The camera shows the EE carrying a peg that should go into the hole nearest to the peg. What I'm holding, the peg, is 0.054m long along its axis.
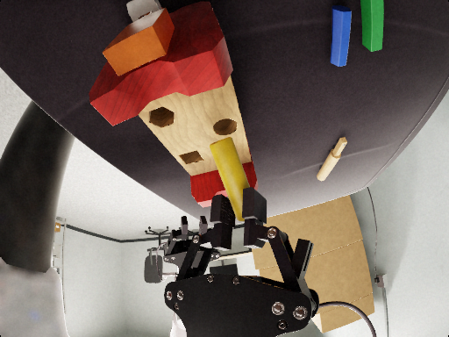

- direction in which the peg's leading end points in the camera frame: [-0.35, -0.93, -0.10]
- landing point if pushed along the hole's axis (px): (218, 128)
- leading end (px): (220, 140)
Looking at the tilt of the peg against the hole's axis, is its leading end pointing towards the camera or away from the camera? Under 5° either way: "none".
towards
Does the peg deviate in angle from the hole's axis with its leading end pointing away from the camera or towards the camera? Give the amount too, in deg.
35° towards
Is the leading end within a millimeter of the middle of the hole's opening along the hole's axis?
no
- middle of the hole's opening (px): (225, 127)
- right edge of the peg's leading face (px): (231, 136)
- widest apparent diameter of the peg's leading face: 24 px
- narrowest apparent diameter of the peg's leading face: 1 px
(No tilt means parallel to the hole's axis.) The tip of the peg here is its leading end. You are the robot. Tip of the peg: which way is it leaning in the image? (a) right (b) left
b
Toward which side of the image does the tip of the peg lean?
Left
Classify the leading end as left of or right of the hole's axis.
left
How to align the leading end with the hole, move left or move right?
right
